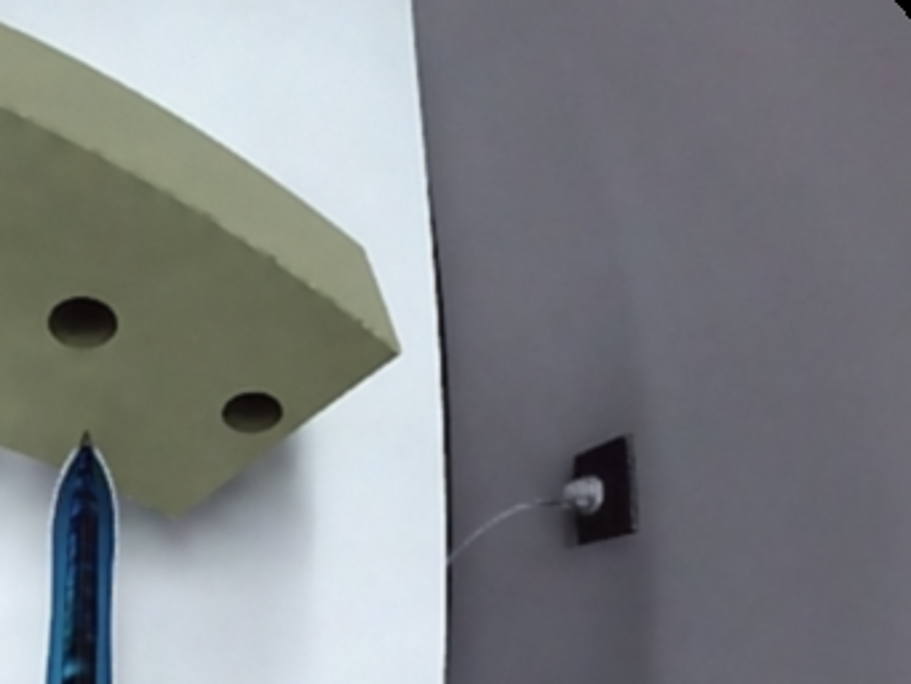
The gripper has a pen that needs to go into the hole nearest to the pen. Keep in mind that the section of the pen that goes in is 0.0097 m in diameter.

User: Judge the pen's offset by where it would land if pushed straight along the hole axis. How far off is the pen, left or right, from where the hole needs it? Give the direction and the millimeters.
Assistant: 2 mm right
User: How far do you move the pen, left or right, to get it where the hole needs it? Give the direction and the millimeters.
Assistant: 2 mm left
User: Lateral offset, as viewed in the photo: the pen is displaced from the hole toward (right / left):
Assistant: Right
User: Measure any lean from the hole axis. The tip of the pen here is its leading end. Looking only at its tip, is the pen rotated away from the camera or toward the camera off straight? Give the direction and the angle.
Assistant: Away from the camera, 4.0°
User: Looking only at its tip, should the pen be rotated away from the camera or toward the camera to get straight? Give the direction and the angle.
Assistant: Toward the camera, 4.0°
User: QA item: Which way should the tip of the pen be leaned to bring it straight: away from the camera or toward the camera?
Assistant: The tip should be leaned 4.0° toward the camera.
